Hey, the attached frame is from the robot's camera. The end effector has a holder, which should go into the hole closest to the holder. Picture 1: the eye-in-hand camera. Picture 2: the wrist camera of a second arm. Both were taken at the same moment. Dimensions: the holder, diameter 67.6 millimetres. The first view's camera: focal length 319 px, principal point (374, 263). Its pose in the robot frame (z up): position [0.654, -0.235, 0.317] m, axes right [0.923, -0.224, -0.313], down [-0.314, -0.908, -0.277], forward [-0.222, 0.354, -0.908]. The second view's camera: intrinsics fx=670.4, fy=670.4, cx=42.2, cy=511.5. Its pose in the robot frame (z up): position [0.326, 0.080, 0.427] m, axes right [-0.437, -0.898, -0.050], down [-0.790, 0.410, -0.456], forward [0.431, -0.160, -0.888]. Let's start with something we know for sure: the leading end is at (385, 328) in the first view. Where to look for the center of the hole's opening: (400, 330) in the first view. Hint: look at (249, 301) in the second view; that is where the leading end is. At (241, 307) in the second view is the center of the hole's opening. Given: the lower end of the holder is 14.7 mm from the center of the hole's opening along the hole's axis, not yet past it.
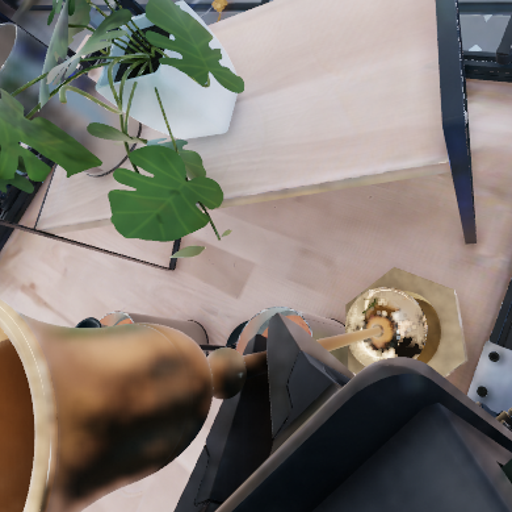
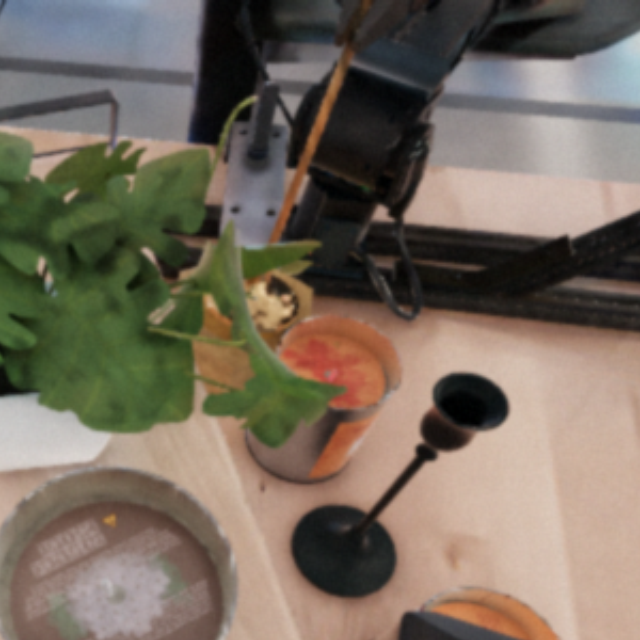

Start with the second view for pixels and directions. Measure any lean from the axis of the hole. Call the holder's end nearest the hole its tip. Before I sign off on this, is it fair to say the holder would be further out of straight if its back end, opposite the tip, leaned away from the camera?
Yes
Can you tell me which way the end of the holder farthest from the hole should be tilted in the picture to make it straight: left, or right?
Left
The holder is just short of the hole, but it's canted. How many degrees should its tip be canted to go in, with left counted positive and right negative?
-4°
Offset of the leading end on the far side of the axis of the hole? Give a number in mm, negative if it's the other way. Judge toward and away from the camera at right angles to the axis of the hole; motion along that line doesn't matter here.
-7.7
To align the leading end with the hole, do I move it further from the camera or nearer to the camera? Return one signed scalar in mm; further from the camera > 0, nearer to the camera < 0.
7.7
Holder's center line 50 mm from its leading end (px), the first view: (371, 332)
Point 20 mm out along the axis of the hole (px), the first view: (394, 328)
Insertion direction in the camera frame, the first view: [0.31, 0.28, 0.91]
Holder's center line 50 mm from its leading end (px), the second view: (274, 238)
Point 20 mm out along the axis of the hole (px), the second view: (247, 286)
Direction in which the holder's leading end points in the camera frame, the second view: [-0.07, 0.56, 0.83]
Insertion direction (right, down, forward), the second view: [0.05, 0.46, 0.89]
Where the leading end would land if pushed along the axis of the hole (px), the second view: (245, 316)
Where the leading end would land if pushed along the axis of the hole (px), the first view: (390, 330)
